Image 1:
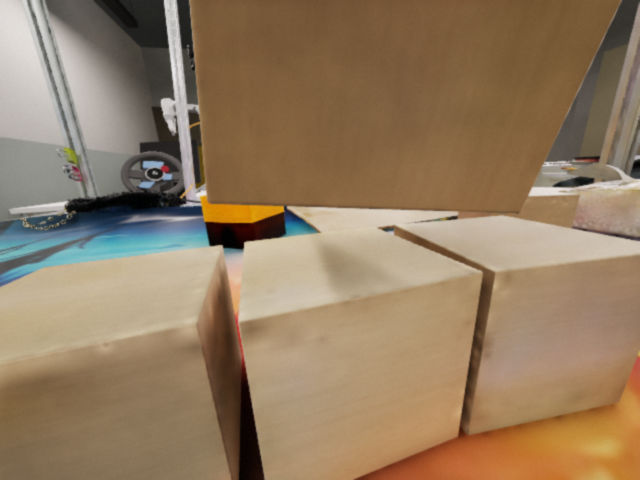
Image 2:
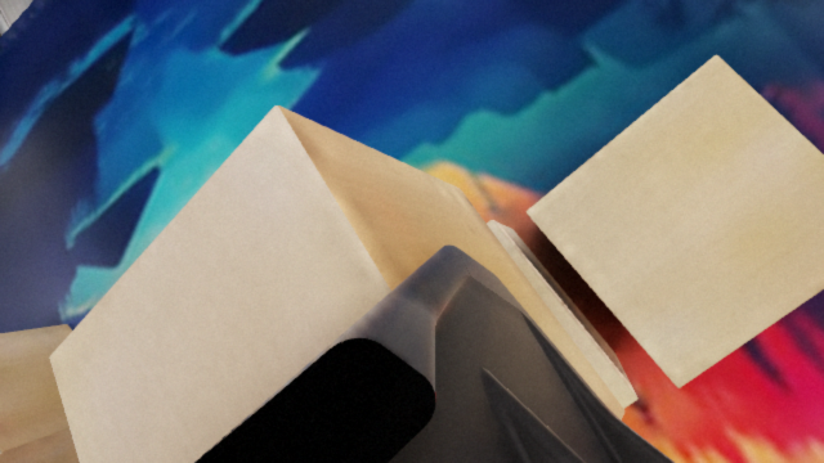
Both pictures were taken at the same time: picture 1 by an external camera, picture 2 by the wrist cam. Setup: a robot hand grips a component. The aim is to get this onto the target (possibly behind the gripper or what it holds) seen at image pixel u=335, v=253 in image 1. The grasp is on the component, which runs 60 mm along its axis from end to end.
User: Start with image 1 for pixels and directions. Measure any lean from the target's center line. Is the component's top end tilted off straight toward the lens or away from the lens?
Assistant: Toward the lens, 7.6 degrees.

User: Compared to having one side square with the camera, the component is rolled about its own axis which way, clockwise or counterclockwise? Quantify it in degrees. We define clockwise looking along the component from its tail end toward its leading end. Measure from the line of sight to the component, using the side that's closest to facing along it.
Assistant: Counterclockwise, 20.6 deg

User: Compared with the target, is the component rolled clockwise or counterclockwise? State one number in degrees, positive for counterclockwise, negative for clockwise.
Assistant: -1.0

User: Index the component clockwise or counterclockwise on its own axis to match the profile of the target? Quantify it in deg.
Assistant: Counterclockwise, 1.0 deg

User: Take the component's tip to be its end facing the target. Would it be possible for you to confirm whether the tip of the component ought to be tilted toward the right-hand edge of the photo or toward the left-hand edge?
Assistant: It ought to be tilted toward the right-hand edge.

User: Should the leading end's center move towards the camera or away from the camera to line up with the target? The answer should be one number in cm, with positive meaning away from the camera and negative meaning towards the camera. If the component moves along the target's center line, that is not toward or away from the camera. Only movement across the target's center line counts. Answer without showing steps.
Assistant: 0.8

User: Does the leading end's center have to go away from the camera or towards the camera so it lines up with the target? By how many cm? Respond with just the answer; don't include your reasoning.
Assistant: Away, 0.8 cm
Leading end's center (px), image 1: (340, 177)
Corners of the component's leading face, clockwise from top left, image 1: (233, 156), (384, 169), (520, 214), (206, 204)
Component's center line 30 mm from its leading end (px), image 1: (360, 40)
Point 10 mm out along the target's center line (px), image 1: (334, 223)
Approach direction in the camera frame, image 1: [0.05, 0.96, 0.28]
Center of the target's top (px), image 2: (472, 371)
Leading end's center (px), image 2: (433, 364)
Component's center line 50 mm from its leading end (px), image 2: (276, 409)
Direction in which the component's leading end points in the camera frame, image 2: [0.47, 0.10, 0.87]
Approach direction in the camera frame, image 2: [0.29, 0.04, 0.96]
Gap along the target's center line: 2.4 cm
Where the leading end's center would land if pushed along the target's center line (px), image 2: (455, 345)
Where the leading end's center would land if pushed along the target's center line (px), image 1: (342, 261)

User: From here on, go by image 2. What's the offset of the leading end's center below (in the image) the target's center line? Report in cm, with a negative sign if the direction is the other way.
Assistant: -0.7

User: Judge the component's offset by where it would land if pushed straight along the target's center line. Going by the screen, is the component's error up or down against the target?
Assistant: The error is up on the screen.
